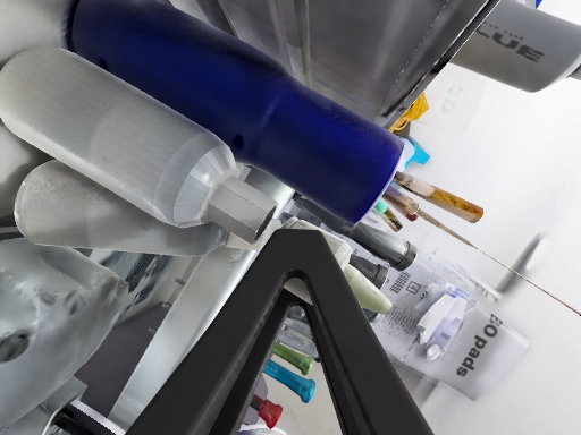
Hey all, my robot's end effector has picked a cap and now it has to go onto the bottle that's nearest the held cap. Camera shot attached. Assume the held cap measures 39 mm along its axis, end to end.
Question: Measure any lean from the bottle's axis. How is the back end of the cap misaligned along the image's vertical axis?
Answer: Tilted up
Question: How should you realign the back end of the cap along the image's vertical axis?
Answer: Tilt it down
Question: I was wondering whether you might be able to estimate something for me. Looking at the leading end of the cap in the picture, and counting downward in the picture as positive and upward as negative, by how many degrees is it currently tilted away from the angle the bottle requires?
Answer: +2.2°
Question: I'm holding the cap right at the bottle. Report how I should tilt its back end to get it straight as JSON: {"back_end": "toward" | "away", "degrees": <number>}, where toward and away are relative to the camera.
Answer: {"back_end": "away", "degrees": 14.6}
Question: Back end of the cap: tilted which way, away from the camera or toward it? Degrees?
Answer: Toward the camera, 14.6°
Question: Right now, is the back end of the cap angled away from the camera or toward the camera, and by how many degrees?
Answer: Toward the camera, 14.6 degrees
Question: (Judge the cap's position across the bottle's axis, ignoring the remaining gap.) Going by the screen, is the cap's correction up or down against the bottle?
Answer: The correction is up on the screen.
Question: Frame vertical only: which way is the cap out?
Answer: Toward the bottom
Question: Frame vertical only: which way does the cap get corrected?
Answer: Toward the top
